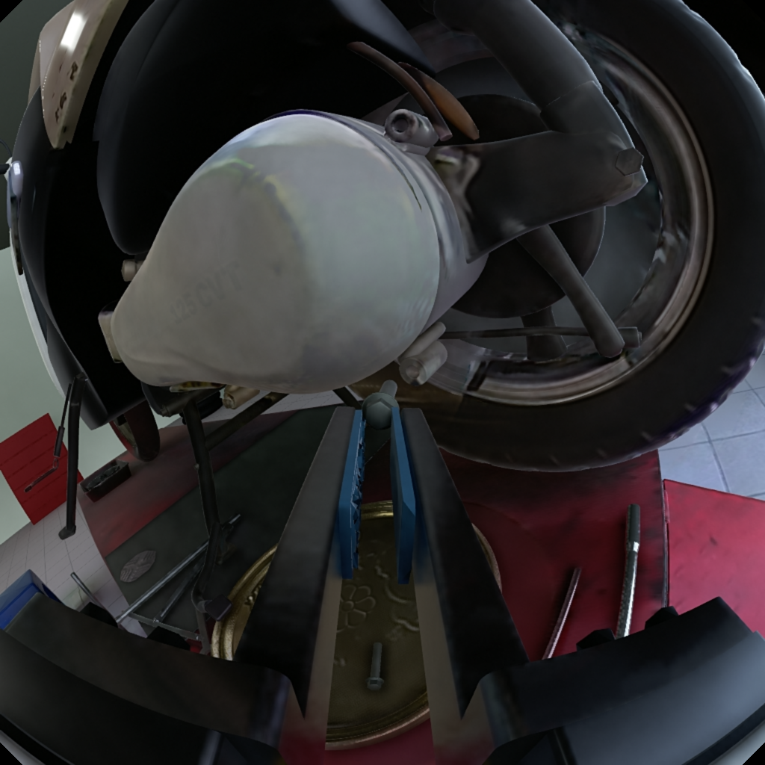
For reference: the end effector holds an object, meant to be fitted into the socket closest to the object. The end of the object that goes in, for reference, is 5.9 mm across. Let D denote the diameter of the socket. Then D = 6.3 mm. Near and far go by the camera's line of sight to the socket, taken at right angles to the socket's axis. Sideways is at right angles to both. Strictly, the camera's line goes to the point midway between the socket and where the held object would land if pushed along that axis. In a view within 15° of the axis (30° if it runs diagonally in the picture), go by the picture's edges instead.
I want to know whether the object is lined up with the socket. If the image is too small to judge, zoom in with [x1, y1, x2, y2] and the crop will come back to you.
[330, 320, 480, 470]
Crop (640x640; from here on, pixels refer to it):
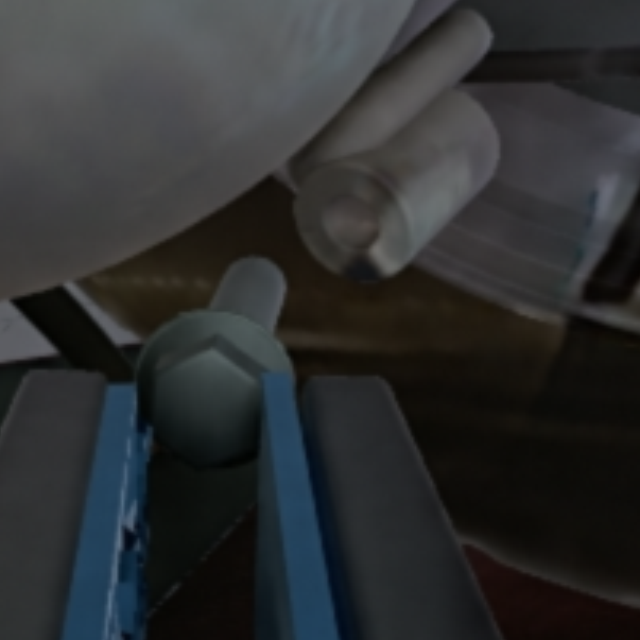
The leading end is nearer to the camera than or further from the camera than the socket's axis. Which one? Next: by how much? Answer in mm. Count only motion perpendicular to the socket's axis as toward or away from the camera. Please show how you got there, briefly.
Leading end at (254, 285), socket at (351, 224)
Gap along the axis ≈ 28.6 mm
Pushed straight in, it lands at (384, 168)
Its miss has a component of 62.5 px nearer to the camera
Scale that way ≈ 7.25 px/mm
Offset = 62.5 / 7.25 = 8.6 mm
Answer: 8.6 mm nearer
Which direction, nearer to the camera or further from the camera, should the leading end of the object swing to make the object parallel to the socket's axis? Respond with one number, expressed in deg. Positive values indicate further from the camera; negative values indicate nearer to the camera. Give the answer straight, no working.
-29
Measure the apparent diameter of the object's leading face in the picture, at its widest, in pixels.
63
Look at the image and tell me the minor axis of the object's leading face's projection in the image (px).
60
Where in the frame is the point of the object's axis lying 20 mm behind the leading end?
(233, 339)
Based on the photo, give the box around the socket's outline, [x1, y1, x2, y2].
[325, 198, 377, 250]
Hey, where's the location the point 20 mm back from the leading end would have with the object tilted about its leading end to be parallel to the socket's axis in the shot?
(139, 389)
